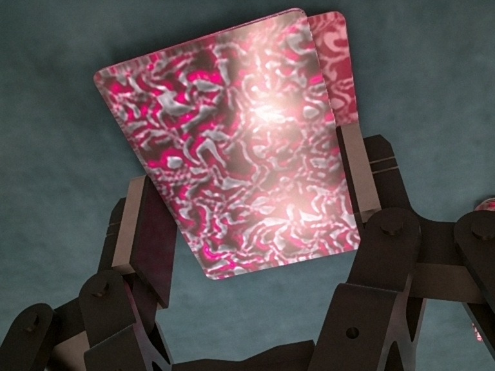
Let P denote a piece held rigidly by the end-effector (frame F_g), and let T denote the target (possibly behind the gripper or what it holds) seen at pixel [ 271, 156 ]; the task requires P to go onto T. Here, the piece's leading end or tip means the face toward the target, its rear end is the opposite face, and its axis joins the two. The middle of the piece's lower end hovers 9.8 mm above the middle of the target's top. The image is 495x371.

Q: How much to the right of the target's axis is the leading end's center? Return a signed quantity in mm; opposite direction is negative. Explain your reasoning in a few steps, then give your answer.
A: Leading end at [248, 167], target at [271, 156]
Gap along the axis ≈ 9.8 mm
Pushed straight on, it lands at [248, 146]
Its miss has a component of 23.0 px to the left
Scale that way ≈ 3.1 px/mm
Offset = 23.0 / 3.1 = 7.4 mm
Answer: -7.4
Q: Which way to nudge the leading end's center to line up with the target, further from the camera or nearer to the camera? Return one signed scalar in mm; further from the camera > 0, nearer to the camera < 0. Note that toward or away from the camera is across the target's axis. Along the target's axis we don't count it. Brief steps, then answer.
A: Leading end at [248, 167], target at [271, 156]
Gap along the axis ≈ 9.8 mm
Pushed straight on, it lands at [248, 146]
Its miss has a component of 10.9 px nearer to the camera
Scale that way ≈ 2.35 px/mm
Offset = 10.9 / 2.35 = 4.6 mm
Answer: 4.6
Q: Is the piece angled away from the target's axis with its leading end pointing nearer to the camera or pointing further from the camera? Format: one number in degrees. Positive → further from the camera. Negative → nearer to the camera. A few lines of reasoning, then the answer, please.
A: If it were straight, the piece would be seen about 42° from end-on
It's seen about 39° from end-on
Its rear end leans 42 - 39 = 3° nearer to the camera, so its leading end points further from the camera
Answer: 3
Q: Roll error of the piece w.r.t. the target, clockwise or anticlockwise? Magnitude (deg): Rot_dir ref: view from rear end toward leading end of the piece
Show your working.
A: Across its leading end, its midline runs from [162, 189] to [341, 143]
Matched to the target, that would run from [160, 184] to [342, 148]
So it's rolled about 4° anticlockwise
Answer: Anticlockwise, 4°
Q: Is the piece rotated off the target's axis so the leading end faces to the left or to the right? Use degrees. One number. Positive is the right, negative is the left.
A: 1
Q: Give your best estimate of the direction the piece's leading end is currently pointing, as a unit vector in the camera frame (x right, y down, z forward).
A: [-0.01, -0.66, 0.75]
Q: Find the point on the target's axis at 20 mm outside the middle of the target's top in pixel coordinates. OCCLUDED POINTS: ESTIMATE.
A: [275, 200]
